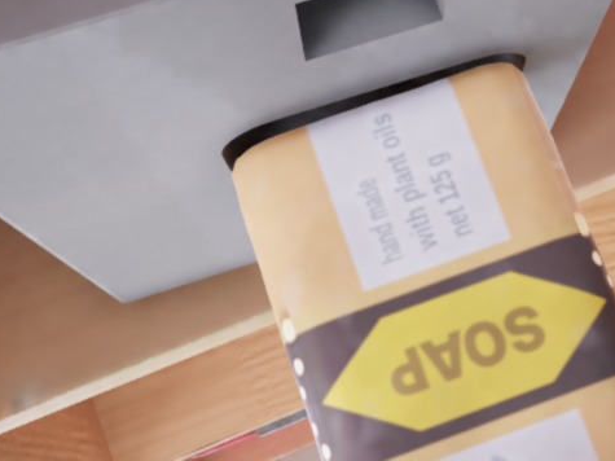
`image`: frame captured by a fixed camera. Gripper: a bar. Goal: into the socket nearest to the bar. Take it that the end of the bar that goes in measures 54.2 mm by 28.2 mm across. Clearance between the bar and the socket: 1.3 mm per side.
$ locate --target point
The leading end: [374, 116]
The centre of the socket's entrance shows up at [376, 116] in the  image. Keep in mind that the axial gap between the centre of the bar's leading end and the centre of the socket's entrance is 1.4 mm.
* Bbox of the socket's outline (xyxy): [222, 53, 525, 175]
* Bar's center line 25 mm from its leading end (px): [422, 246]
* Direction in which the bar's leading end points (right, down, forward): [-0.34, -0.91, 0.25]
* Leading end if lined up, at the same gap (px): [378, 123]
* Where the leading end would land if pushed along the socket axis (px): [371, 108]
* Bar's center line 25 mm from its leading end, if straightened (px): [418, 248]

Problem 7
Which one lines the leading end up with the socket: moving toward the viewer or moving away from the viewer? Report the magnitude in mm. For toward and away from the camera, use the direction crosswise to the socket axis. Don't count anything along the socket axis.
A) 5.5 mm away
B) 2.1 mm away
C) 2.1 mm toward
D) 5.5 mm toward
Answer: A

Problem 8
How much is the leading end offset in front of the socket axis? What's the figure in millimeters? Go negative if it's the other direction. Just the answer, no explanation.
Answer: 5.5

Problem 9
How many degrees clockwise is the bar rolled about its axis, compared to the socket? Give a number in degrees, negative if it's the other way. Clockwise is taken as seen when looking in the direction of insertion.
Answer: -3

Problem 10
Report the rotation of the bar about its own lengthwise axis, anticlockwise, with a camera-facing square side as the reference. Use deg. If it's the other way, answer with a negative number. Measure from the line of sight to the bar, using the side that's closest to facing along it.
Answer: -3

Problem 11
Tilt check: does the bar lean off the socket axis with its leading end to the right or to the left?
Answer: Left

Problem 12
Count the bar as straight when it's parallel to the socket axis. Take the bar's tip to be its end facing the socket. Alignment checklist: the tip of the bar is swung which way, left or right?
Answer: left
